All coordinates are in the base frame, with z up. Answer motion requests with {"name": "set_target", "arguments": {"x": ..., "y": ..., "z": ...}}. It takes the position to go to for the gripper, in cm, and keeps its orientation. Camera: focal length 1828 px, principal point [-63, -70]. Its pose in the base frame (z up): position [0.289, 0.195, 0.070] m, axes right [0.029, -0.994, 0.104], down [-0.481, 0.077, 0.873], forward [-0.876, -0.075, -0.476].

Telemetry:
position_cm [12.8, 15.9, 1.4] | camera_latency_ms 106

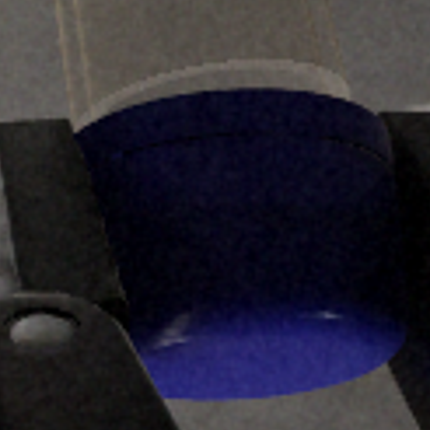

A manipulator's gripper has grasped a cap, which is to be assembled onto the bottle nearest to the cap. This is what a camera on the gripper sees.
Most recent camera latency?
106 ms
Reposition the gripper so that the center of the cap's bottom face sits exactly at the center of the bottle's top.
{"name": "set_target", "arguments": {"x": 13.0, "y": 16.0, "z": 1.2}}
